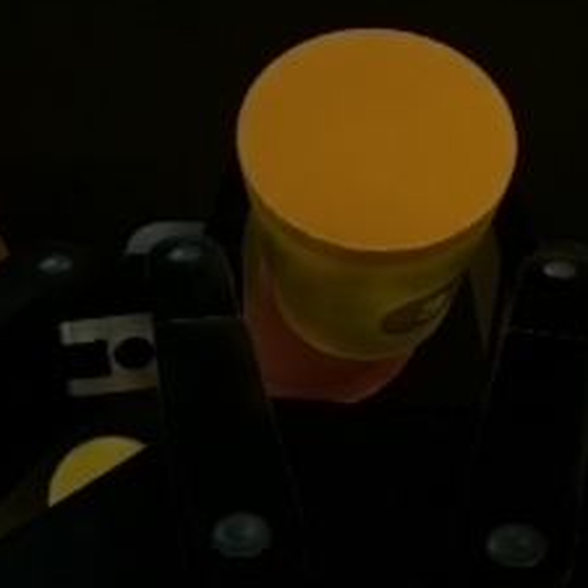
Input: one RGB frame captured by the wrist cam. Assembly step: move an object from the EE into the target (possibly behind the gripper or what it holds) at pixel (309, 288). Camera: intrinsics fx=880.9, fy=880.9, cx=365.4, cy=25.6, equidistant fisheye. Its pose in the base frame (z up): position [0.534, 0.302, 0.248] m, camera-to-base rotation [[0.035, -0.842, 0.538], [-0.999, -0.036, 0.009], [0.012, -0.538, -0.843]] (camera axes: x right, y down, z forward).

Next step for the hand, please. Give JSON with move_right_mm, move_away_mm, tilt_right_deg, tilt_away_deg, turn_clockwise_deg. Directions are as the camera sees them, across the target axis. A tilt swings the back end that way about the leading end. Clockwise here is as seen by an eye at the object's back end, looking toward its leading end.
{"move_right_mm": -11.8, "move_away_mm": 2.8, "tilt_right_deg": -3, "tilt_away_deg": -12, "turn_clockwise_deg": 0}
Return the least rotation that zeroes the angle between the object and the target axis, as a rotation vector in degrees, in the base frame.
[-2, -12, 0]
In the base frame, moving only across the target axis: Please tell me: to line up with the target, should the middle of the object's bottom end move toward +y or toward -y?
+y
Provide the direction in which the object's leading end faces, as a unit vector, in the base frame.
[-0.21, 0.03, -0.98]
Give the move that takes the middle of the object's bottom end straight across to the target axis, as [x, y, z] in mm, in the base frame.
[1.3, 12.0, 0.0]
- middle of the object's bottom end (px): (363, 279)
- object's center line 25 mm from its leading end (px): (369, 217)
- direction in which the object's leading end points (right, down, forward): [-0.05, 0.70, 0.71]
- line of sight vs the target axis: 16°
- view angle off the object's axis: 28°
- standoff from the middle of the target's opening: 13.7 mm
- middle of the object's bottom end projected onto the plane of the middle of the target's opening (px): (362, 296)
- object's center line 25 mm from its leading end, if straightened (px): (364, 242)
